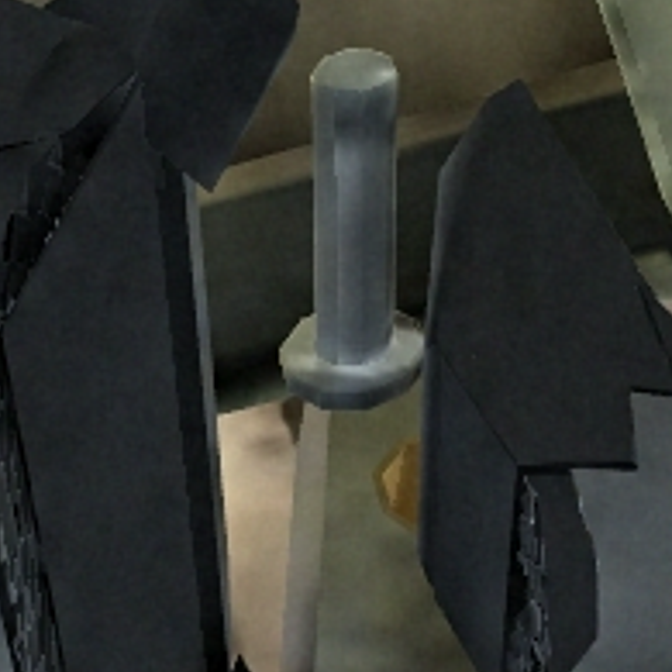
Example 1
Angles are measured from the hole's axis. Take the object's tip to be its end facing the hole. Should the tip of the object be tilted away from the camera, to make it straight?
No
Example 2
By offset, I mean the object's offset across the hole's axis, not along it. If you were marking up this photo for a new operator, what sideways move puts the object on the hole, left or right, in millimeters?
Right, 9.3 mm
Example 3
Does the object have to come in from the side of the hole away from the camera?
No
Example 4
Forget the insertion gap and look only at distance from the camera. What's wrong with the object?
Too close to the camera.
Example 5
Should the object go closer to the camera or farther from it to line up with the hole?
Farther
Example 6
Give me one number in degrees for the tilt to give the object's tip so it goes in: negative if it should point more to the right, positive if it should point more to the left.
+8°
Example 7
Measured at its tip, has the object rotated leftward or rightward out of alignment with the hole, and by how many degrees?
Rightward, 8°
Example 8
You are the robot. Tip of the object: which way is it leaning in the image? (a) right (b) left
a
